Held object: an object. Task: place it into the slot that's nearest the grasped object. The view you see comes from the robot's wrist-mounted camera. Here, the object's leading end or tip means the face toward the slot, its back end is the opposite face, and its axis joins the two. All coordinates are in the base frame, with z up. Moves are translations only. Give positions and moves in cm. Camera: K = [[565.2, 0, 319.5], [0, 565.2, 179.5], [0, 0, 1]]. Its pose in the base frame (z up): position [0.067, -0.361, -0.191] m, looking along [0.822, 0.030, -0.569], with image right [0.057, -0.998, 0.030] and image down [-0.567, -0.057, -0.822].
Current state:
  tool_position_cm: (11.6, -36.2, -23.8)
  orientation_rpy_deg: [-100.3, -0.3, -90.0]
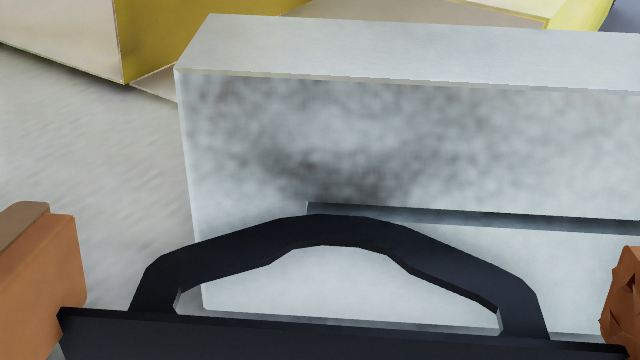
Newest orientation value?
[-100.3, -0.3, -90.0]
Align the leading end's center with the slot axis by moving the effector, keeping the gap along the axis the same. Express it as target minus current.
(0.0, -2.0, 0.0)
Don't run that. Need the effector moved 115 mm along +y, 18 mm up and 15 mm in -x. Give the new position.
(10.1, -24.7, -22.0)
